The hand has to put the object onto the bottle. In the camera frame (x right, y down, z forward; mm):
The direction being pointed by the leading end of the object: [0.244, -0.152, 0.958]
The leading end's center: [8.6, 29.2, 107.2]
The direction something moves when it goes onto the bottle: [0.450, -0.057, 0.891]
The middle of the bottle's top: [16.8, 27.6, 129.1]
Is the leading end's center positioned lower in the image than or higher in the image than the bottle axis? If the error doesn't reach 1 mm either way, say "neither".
neither
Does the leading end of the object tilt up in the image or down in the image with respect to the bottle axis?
up
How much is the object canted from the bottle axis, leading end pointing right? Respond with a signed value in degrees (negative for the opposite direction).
-12
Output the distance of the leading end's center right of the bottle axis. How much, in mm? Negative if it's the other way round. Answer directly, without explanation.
3
